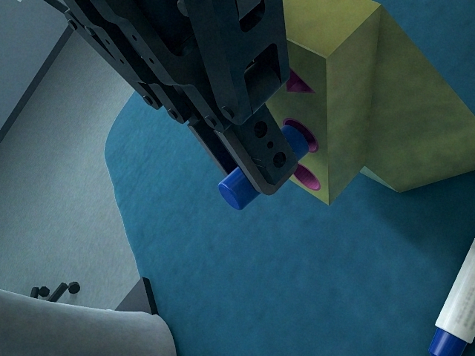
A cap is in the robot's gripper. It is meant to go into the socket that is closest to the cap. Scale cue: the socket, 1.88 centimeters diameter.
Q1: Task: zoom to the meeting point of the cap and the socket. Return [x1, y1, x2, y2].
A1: [210, 80, 340, 210]
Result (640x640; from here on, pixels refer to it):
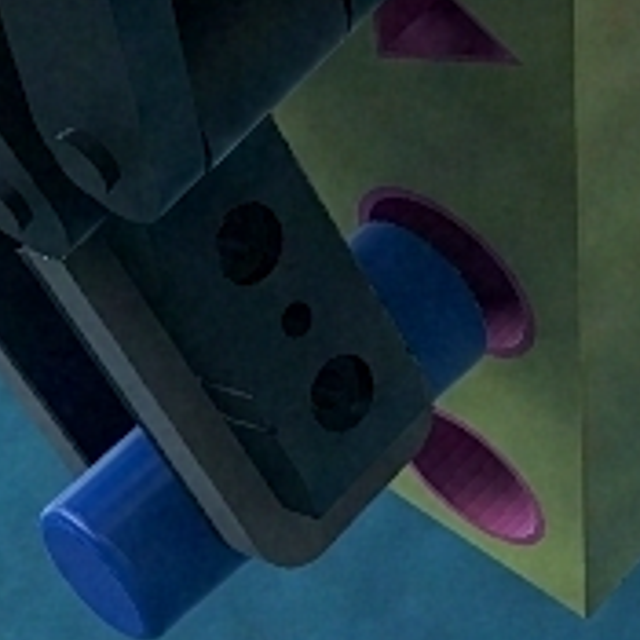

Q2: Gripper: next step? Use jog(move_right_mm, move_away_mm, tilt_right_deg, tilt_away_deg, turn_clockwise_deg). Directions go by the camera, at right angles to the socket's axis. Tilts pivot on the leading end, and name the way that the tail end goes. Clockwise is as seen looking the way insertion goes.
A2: jog(0.4, 0.2, 4, 3, 0)

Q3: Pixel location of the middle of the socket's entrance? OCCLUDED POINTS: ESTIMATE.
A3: [445, 273]

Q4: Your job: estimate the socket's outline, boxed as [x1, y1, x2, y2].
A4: [368, 197, 524, 347]

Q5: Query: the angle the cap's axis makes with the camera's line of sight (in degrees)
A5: 62°

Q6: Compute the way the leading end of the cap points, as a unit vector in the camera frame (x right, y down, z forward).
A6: [0.71, -0.62, 0.33]

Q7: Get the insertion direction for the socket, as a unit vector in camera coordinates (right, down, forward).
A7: [0.67, -0.68, 0.29]

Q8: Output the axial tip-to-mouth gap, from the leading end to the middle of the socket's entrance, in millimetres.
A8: 3.3 mm

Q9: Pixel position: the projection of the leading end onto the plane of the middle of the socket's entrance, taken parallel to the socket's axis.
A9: [443, 270]

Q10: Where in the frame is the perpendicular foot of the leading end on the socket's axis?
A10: [422, 297]
